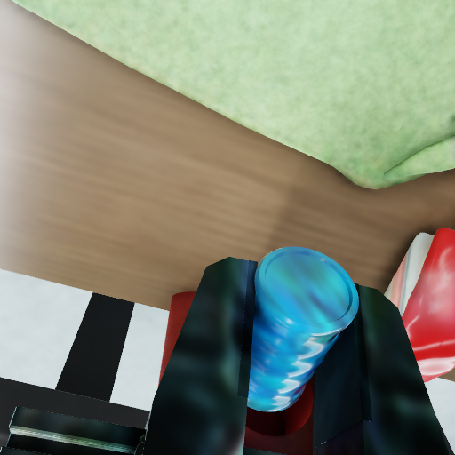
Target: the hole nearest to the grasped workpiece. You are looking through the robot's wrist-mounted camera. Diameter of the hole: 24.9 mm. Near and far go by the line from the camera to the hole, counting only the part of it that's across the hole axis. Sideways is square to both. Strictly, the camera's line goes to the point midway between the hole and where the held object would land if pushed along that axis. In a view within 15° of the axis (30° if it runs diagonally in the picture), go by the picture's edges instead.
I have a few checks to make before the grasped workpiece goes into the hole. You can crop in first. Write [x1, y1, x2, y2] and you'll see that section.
[160, 205, 410, 455]
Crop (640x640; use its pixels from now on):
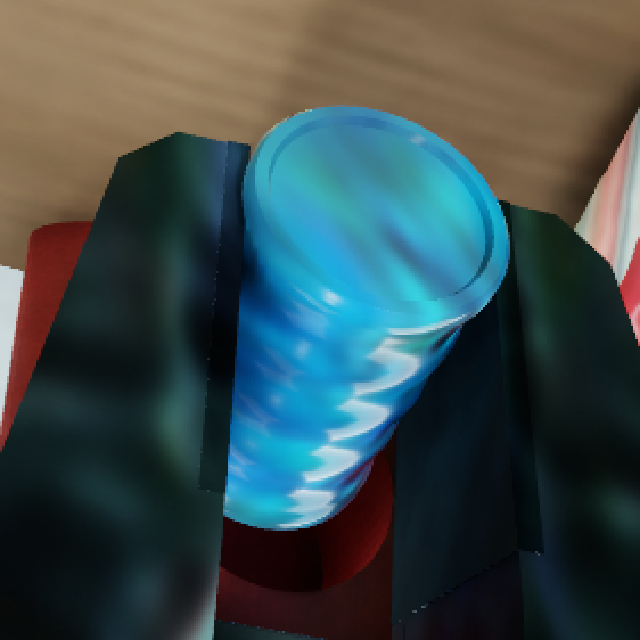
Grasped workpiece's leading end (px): (261, 424)
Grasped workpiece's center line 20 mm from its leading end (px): (324, 309)
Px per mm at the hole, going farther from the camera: 8.5
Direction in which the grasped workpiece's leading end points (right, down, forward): [-0.23, 0.70, 0.67]
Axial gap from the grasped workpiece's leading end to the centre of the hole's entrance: 4.4 mm
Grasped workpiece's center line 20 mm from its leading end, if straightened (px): (331, 315)
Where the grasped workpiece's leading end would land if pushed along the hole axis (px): (248, 445)
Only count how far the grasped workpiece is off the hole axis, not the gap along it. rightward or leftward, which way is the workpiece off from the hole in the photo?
leftward
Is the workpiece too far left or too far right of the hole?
left
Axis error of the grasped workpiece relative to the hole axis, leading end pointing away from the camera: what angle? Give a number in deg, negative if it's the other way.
0
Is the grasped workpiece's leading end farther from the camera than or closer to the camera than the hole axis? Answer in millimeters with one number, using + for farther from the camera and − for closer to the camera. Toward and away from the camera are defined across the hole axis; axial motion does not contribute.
0.1
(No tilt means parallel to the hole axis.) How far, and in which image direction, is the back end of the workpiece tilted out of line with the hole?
2° to the left
